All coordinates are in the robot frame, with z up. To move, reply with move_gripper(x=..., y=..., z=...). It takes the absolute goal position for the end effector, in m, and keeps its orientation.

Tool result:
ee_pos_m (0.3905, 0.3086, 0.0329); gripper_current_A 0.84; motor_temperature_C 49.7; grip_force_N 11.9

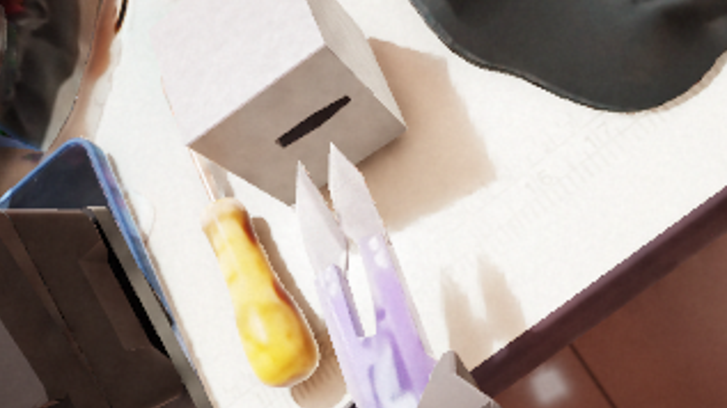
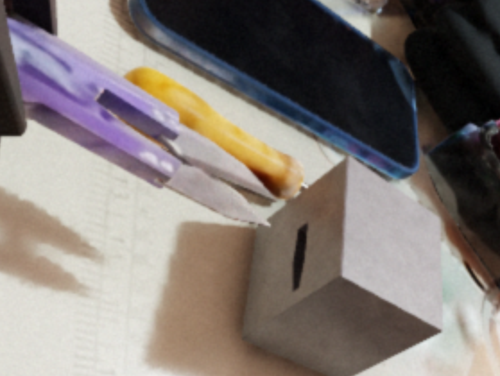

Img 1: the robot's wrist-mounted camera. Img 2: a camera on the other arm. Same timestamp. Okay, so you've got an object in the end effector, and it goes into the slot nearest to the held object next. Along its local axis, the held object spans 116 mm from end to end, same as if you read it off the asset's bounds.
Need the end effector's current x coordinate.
0.3905 m
